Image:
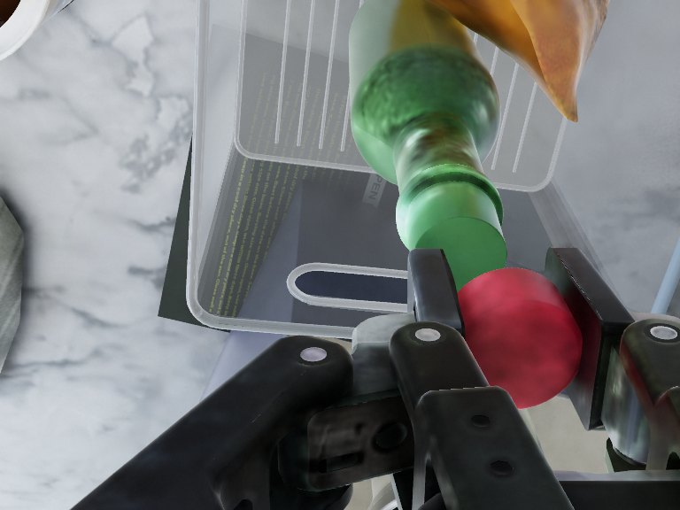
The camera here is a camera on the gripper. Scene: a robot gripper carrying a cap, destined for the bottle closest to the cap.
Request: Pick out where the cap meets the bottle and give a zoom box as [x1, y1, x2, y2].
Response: [340, 140, 630, 430]
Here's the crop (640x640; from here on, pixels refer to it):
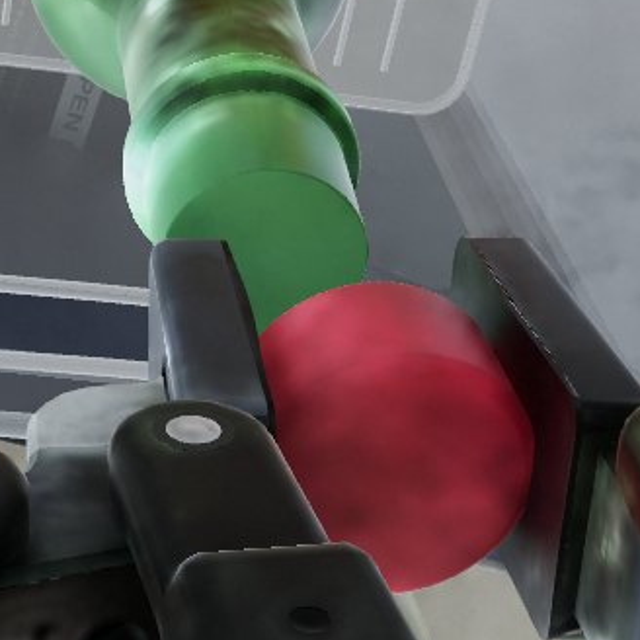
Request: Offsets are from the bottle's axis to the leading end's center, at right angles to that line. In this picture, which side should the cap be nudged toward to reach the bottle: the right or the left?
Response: It should be nudged toward the left.
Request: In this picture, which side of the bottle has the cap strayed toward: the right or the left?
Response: It has strayed toward the right.
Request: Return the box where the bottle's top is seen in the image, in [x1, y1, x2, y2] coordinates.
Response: [158, 169, 369, 348]
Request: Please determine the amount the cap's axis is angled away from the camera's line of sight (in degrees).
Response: 33°
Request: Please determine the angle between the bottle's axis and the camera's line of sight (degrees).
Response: 32°
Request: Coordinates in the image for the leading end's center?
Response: [362, 399]
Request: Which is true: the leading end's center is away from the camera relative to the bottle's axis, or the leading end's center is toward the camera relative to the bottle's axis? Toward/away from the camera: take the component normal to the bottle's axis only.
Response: away
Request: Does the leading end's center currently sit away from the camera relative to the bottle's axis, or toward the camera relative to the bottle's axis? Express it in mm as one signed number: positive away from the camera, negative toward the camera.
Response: 2.3
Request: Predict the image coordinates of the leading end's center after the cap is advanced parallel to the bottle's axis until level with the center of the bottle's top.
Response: [322, 266]
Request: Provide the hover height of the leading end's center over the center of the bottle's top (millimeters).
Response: 23.1 mm
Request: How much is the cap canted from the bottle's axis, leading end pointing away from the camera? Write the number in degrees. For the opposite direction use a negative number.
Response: 4
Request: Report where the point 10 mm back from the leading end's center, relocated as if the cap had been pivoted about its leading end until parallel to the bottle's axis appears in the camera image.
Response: [383, 467]
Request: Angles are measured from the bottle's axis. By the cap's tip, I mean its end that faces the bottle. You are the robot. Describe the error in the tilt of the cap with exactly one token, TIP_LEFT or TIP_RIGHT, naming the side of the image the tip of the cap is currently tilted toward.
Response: TIP_LEFT
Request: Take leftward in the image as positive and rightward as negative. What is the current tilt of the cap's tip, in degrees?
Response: 3°
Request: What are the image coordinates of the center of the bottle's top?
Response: [263, 261]
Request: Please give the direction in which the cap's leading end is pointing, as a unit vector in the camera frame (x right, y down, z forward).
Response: [-0.02, -0.44, 0.90]
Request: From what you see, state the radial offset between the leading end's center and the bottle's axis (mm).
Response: 6.0 mm
